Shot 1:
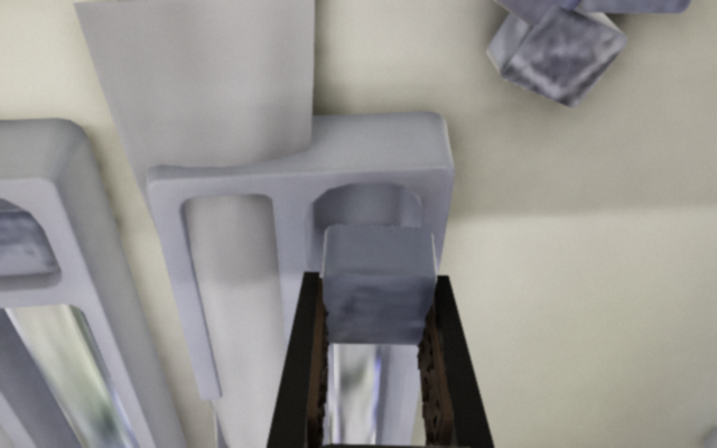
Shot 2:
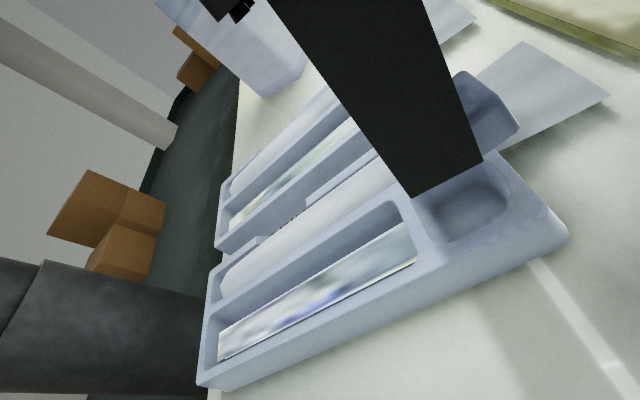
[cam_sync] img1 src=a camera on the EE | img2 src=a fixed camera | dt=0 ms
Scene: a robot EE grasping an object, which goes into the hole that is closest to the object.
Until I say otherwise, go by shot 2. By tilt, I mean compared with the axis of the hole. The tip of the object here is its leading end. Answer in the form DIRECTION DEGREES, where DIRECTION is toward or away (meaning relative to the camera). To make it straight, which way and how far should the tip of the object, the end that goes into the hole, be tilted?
away 7

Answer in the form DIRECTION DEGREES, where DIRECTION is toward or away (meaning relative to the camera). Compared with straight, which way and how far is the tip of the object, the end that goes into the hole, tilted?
toward 7

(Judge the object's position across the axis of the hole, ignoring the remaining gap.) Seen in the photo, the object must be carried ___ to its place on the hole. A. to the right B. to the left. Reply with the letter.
B

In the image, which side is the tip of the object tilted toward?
Right

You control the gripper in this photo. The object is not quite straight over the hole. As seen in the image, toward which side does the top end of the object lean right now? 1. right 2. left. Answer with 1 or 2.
2

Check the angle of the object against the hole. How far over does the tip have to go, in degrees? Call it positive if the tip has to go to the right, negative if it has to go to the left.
-6°

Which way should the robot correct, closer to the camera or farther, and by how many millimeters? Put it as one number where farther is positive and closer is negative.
-1 mm
